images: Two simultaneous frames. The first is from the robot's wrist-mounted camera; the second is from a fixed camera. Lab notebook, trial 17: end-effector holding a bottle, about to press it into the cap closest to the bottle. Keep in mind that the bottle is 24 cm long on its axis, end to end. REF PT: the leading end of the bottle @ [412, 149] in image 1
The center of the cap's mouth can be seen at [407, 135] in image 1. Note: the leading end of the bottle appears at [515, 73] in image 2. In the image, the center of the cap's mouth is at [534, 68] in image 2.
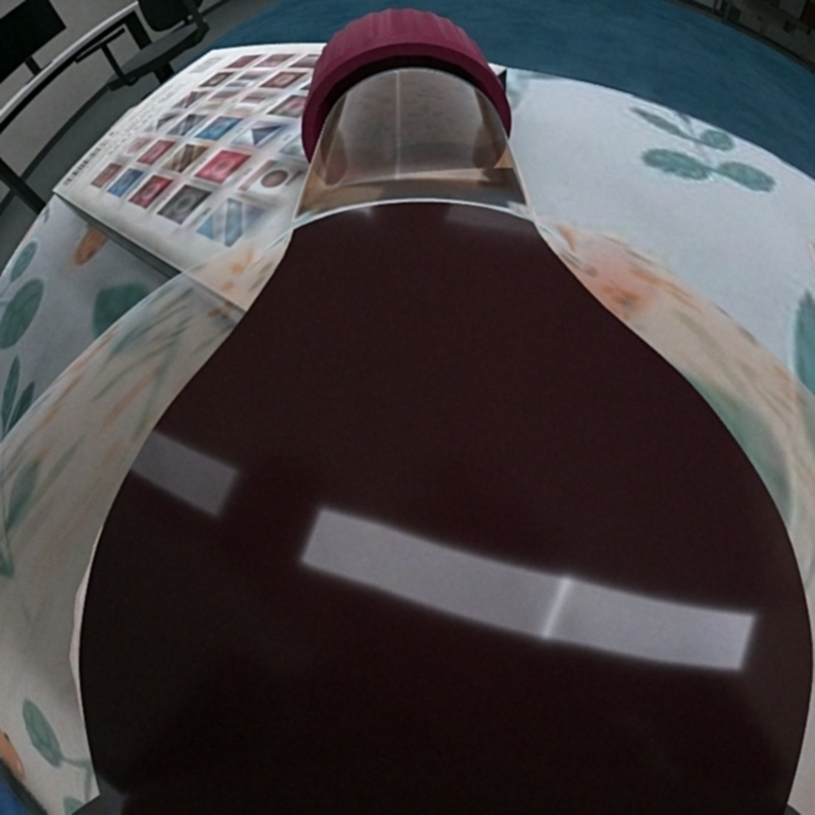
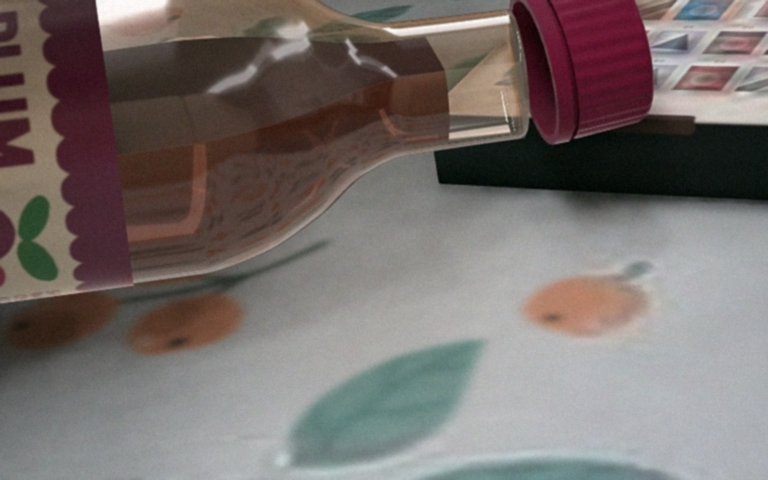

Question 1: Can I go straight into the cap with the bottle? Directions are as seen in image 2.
No. Swing the bottle's back end 7° toward the bottom of the picture, pivoting on its leading end. Then guide it straight in.

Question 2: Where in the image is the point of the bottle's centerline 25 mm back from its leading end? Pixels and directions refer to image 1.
[419, 278]

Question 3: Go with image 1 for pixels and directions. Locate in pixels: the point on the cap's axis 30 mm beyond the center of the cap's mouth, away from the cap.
[436, 301]

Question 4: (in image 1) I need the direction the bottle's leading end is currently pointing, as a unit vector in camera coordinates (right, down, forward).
[-0.01, -0.92, 0.39]

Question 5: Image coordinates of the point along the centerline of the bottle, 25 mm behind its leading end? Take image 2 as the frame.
[389, 89]

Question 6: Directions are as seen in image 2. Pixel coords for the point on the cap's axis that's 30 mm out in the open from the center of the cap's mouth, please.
[386, 105]

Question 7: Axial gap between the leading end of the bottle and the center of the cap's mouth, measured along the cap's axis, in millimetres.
3.9 mm

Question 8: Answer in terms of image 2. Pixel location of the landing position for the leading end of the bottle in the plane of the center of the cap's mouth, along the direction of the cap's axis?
[534, 68]

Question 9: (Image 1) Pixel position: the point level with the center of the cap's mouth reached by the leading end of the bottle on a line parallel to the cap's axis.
[410, 134]

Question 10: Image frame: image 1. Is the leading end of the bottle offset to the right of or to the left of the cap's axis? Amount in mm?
0.3 mm right

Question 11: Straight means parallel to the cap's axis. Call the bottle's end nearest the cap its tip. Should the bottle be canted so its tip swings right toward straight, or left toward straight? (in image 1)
Left

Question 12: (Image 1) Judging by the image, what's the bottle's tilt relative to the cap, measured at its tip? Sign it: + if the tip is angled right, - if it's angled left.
4°
